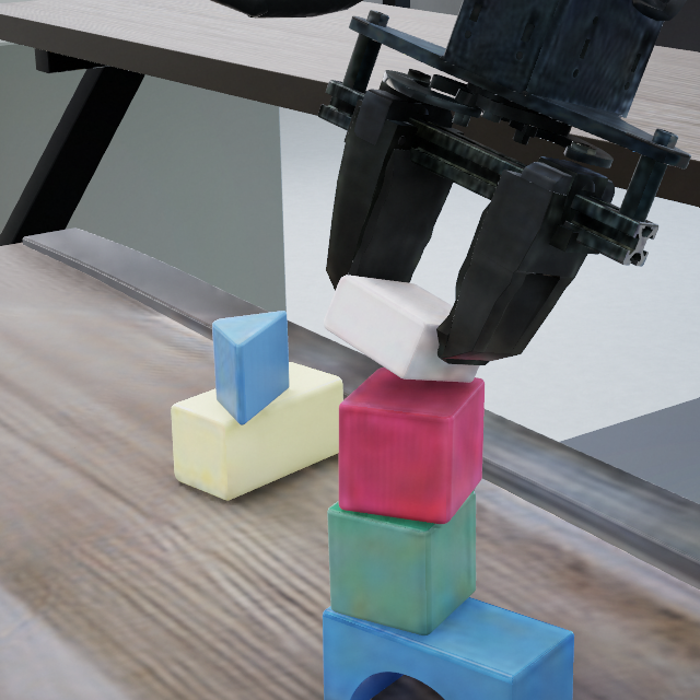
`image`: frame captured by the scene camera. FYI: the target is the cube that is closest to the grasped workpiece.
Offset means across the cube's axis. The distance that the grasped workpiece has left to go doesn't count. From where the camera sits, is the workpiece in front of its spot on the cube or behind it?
behind
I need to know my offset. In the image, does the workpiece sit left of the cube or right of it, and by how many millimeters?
Left of it, 3.9 mm
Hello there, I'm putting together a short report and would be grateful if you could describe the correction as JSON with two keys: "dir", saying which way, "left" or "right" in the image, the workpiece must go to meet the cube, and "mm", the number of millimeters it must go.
{"dir": "right", "mm": 3.9}
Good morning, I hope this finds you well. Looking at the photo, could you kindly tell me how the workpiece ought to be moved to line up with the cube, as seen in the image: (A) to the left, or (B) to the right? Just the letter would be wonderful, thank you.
B
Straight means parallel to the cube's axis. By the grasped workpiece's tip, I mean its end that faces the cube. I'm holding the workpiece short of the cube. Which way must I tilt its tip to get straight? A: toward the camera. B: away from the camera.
B
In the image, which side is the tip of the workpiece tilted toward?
Left
